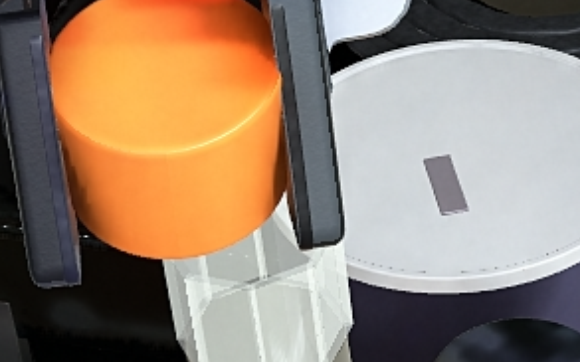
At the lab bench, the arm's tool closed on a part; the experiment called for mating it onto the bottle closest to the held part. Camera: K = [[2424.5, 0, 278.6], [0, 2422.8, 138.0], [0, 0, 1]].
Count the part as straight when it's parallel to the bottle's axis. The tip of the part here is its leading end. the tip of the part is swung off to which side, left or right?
left
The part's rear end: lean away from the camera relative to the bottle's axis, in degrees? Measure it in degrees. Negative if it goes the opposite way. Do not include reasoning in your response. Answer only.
-12
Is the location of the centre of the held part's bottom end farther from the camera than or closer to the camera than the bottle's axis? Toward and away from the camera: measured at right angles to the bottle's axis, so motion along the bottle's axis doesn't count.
closer
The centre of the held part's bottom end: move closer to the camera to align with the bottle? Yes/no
no
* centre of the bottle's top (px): [249, 231]
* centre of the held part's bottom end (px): [178, 175]
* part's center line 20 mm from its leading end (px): [164, 76]
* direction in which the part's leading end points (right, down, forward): [0.06, 0.66, 0.75]
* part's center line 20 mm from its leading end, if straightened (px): [157, 56]
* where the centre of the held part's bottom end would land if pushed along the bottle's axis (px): [191, 249]
